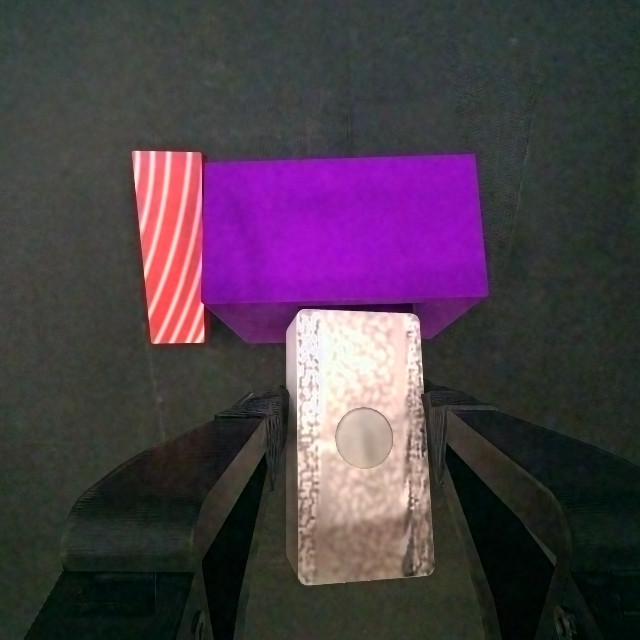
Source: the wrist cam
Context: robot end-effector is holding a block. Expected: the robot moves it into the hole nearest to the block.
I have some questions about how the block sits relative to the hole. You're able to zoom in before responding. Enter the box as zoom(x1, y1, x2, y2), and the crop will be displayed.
zoom(80, 250, 470, 640)
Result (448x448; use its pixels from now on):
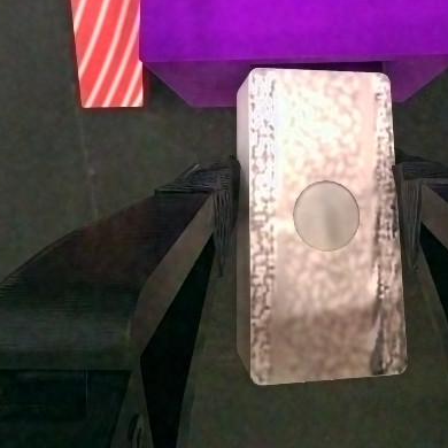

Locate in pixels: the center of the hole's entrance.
(321, 72)

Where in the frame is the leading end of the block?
(309, 79)

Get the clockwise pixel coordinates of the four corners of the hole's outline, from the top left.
(249, 64), (399, 60), (383, 78), (255, 82)

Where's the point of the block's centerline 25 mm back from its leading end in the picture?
(311, 174)

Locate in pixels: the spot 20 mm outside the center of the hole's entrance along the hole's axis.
(324, 147)

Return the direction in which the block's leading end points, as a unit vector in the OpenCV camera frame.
[-0.01, -0.97, 0.22]

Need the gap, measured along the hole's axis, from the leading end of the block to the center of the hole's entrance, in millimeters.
2.1

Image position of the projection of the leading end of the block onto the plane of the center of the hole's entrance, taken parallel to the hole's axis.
(309, 72)

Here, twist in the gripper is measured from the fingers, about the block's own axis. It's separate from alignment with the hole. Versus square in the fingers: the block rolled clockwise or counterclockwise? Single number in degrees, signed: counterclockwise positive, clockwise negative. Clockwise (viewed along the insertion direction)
-13

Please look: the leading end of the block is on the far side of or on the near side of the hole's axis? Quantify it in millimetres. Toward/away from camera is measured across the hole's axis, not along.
0.5 mm to the near side

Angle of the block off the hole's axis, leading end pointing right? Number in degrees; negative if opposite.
1

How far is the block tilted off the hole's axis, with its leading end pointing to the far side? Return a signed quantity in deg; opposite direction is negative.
1

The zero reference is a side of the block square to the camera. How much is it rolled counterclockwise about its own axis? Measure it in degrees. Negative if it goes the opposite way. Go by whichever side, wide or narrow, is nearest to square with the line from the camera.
-15

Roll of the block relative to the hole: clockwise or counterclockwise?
Clockwise
